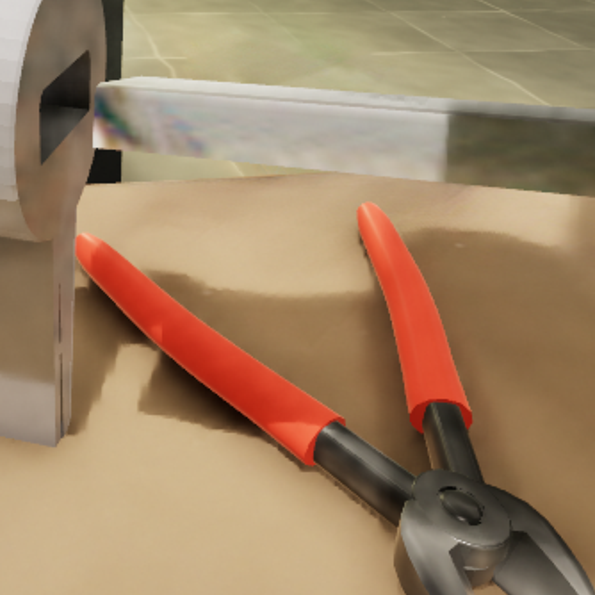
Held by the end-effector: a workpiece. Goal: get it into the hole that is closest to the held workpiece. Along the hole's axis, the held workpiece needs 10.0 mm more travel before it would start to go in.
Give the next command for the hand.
Swing the workpiece's back end 2° down in the image and 5° farther from the camera, pivoting on its leading end. Roll it 14° counterclockwise, as seen from its back end. Move the workpiece 2 mm farther from the camera. Then push it straight in.

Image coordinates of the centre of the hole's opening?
(67, 102)

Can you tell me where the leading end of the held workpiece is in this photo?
(119, 108)

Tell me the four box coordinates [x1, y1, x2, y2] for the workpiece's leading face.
[93, 76, 141, 147]

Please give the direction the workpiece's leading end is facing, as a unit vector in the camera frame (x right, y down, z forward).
[-0.96, -0.09, 0.27]

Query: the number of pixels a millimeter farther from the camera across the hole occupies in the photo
1.7

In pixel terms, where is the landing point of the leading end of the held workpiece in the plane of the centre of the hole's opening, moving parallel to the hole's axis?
(63, 101)

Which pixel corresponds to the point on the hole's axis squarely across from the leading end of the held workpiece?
(122, 109)

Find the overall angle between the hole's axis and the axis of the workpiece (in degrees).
5°
